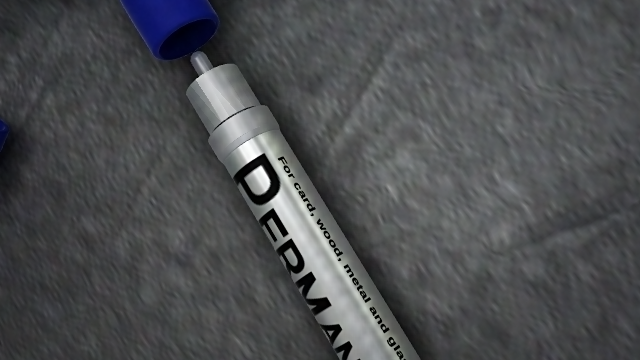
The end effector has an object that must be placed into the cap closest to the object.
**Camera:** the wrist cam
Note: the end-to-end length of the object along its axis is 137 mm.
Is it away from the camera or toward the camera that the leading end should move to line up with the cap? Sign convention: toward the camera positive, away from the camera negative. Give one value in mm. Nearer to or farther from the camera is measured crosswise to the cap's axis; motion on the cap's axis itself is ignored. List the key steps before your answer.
Leading end at [195, 52], cap at [187, 39]
Gap along the axis ≈ 2.8 mm
Pushed straight in, it lands at [188, 42]
Its miss has a component of 3.0 px away from the camera
Scale that way ≈ 1.85 px/mm
Offset = 3.0 / 1.85 = 1.6 mm
Final answer: 1.6

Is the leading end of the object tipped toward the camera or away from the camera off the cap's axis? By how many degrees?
Away, 1 deg

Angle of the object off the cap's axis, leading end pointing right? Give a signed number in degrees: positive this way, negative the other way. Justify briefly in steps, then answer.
Leading end at [195, 52]
50 mm back along its center line: [311, 245]
If it were straight, that would be at [313, 244]
The difference has a component of 2.4 px left
At about 4.75 px/mm, that's 2.4 / 4.75 = 0.5 mm
Its rear end leans asin(0.5 / 50) = 1° that way, so its leading end points right
Final answer: 1
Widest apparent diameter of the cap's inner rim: 64 px
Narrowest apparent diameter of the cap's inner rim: 27 px
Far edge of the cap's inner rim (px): [194, 50]
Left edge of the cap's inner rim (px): [159, 56]
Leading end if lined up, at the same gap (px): [194, 49]
